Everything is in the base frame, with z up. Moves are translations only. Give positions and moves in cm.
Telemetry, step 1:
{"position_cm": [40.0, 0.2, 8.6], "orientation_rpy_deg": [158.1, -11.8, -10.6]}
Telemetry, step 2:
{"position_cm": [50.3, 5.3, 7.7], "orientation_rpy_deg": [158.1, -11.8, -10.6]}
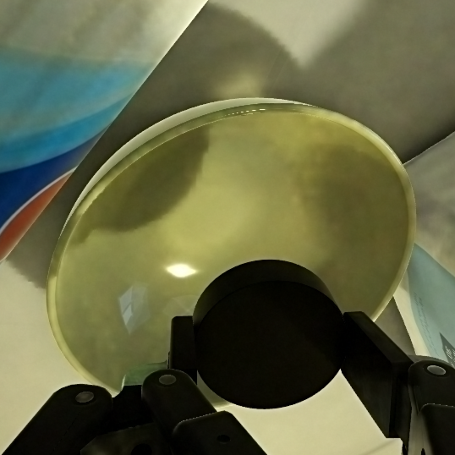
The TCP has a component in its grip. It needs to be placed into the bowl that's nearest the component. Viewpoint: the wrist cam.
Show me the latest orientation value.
[158.1, -11.8, -10.6]
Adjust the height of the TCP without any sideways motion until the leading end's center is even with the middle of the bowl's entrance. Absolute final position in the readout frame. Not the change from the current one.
[50.3, 5.3, 5.7]
